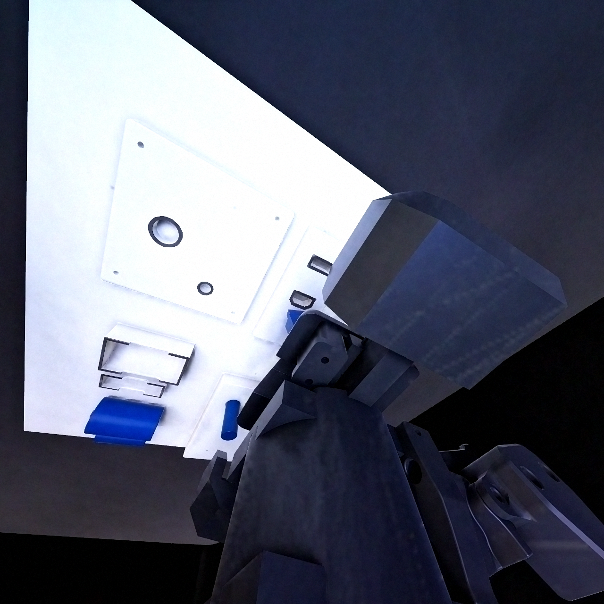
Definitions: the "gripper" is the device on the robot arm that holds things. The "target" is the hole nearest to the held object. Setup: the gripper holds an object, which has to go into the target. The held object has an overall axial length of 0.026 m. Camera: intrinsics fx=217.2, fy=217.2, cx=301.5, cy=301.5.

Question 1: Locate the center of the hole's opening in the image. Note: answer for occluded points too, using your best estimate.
(301, 300)

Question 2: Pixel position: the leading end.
(296, 314)

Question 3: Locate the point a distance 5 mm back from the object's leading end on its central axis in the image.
(297, 317)

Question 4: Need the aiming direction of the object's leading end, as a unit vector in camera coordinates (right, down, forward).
[-0.27, -0.54, 0.80]

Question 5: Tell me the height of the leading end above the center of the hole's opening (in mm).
17.9

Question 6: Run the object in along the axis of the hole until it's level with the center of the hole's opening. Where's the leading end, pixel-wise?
(293, 303)

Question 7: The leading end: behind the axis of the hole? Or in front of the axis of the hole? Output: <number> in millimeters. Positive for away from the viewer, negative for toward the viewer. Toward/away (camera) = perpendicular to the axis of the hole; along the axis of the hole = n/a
+0.5
